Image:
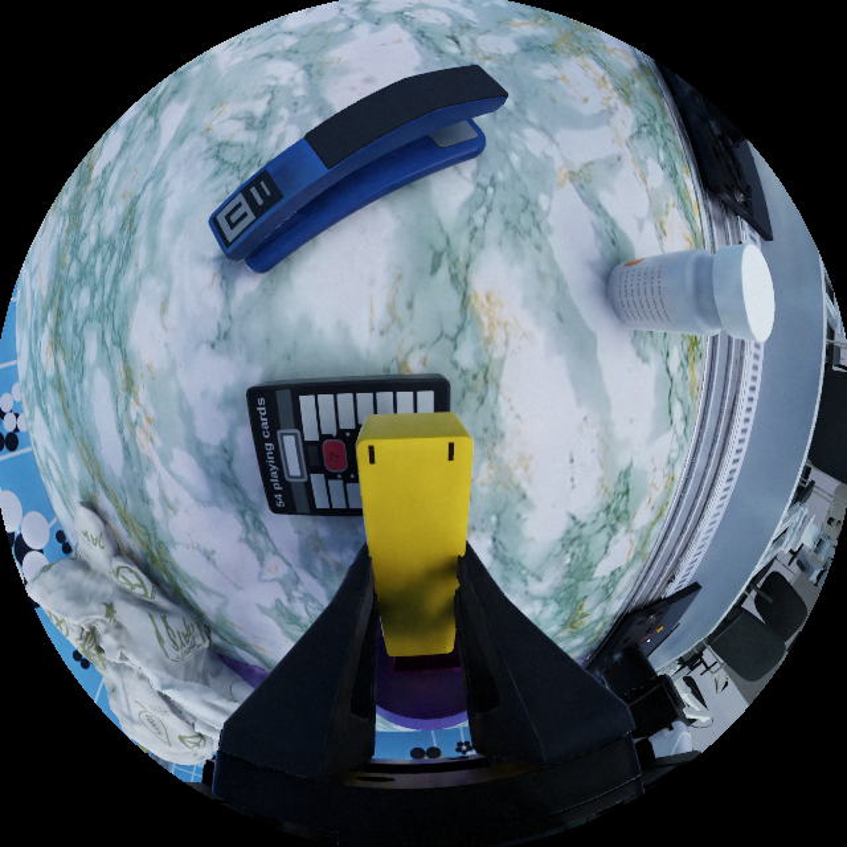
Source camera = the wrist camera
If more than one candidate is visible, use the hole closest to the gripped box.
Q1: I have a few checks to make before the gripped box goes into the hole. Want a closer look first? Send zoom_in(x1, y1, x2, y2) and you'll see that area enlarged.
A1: zoom_in(220, 480, 510, 770)
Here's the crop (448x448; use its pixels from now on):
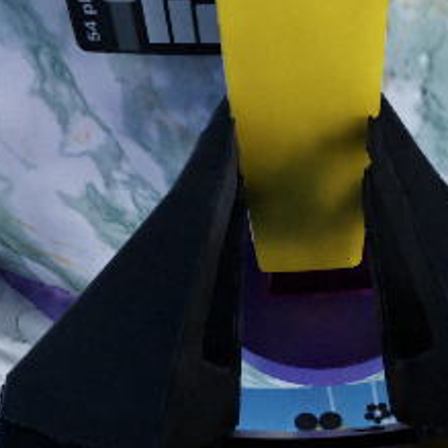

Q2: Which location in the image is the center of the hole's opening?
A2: (320, 259)

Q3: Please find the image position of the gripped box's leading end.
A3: (307, 242)

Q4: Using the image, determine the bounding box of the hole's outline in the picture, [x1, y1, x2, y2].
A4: [267, 223, 379, 294]

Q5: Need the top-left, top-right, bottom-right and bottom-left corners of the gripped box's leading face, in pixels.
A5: (259, 216), (350, 210), (360, 267), (260, 274)

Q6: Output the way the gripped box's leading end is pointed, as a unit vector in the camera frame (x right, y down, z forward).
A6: [0.01, 0.95, 0.31]

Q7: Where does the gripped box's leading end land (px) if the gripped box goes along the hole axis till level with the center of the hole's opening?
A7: (308, 251)

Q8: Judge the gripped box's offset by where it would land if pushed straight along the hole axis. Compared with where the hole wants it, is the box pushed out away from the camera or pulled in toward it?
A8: Pushed out

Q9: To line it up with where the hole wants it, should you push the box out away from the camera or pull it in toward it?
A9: Pull in

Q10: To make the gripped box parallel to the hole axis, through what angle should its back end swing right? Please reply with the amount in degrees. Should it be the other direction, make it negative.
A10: -0.3

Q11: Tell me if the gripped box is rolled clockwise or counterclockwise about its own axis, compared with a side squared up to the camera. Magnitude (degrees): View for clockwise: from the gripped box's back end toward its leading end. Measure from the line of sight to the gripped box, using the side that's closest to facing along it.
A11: 2.6 degrees counterclockwise

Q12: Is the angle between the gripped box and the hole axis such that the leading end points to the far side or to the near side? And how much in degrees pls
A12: 1.0 degrees to the far side

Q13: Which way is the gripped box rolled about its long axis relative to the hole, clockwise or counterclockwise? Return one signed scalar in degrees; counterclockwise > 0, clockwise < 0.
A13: 0.8
